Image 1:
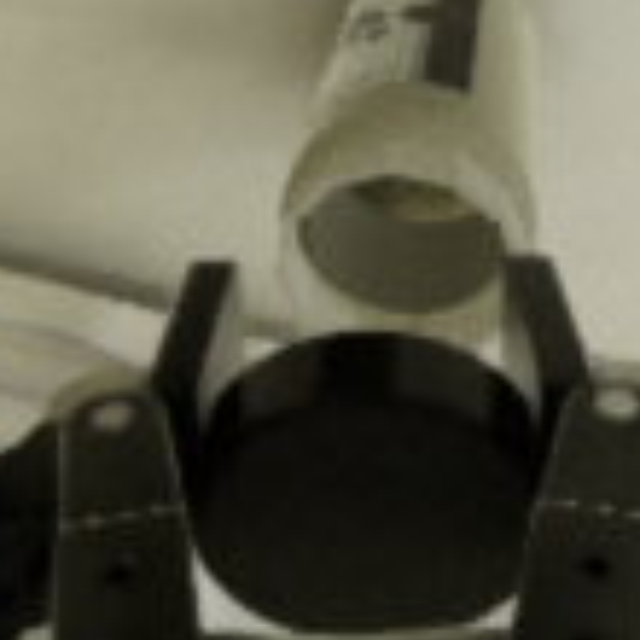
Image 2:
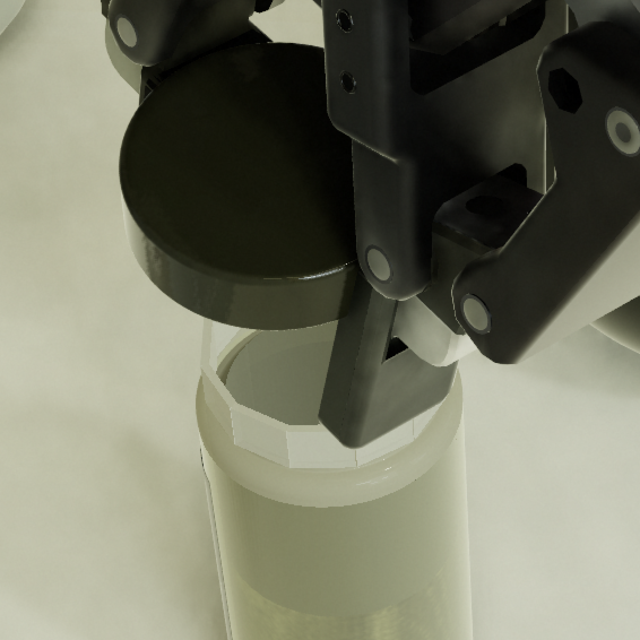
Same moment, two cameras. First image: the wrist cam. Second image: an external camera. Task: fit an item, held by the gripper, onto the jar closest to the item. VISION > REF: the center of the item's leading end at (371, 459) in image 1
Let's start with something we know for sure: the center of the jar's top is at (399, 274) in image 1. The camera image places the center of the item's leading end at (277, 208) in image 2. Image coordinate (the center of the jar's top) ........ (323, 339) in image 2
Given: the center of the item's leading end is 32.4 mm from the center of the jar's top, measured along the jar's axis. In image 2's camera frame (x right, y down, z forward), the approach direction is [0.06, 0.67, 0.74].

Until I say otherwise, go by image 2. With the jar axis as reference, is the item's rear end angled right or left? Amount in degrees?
right, 2 degrees
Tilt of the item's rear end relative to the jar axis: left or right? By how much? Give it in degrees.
right, 2 degrees
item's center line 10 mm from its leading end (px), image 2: (275, 164)
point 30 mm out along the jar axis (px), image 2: (310, 200)
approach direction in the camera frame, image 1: [0.12, -0.48, 0.87]
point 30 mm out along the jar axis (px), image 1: (374, 412)
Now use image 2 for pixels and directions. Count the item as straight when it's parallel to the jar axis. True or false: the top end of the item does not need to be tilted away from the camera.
False
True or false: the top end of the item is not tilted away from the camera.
True
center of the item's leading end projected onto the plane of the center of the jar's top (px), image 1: (398, 305)
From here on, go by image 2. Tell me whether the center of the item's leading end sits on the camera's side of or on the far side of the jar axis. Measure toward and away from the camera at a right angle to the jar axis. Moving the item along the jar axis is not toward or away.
camera's side
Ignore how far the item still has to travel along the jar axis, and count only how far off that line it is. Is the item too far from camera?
No
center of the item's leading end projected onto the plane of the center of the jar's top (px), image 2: (292, 357)
